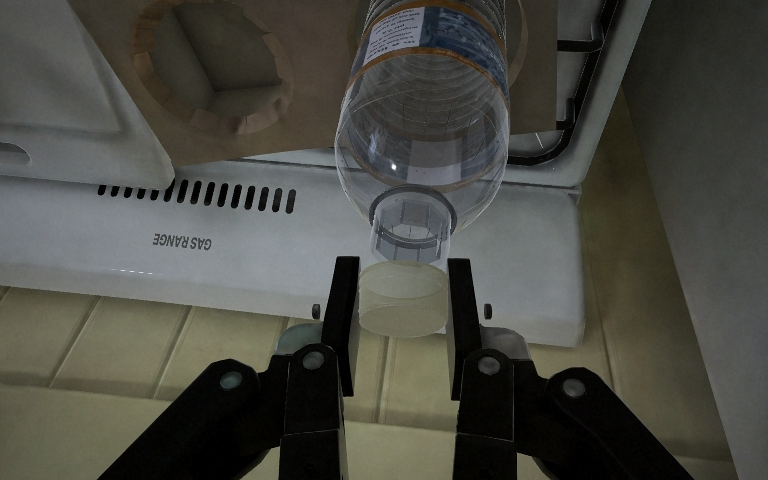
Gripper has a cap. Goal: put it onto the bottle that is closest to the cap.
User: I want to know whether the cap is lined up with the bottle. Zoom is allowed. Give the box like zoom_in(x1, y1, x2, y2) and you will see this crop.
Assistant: zoom_in(320, 200, 470, 350)
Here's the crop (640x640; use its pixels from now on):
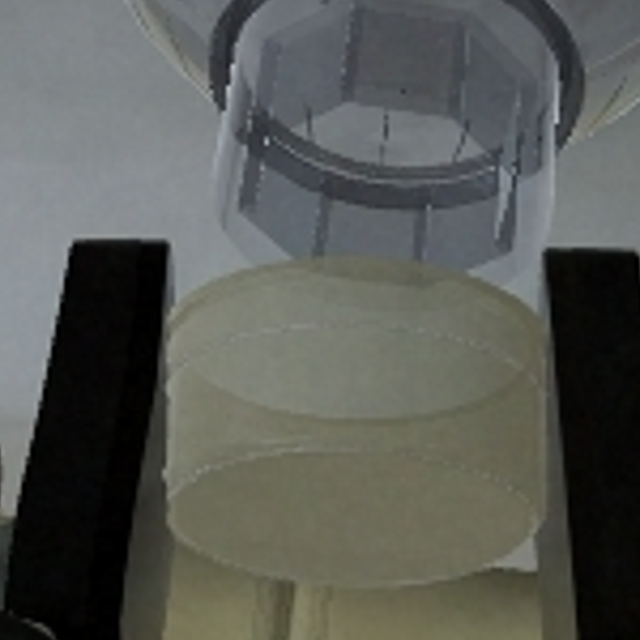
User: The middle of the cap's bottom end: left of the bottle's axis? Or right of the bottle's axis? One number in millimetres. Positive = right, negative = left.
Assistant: -1
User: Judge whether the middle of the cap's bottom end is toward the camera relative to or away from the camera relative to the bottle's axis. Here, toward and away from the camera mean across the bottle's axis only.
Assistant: Away
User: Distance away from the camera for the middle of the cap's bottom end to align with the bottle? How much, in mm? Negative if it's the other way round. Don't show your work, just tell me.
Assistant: -4
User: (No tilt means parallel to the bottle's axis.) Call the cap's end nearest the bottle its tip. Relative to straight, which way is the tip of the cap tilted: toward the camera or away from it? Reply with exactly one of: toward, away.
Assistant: toward
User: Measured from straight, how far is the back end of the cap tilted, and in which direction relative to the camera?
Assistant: 12°, away from the camera
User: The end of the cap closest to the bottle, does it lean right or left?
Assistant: It leans left.
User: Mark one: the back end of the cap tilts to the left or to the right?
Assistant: right
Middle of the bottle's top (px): (381, 193)
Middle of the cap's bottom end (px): (354, 346)
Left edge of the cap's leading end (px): (159, 338)
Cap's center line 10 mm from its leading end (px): (351, 478)
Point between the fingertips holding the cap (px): (355, 340)
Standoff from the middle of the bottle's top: 11 mm
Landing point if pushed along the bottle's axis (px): (368, 230)
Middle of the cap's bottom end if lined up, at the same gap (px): (368, 310)
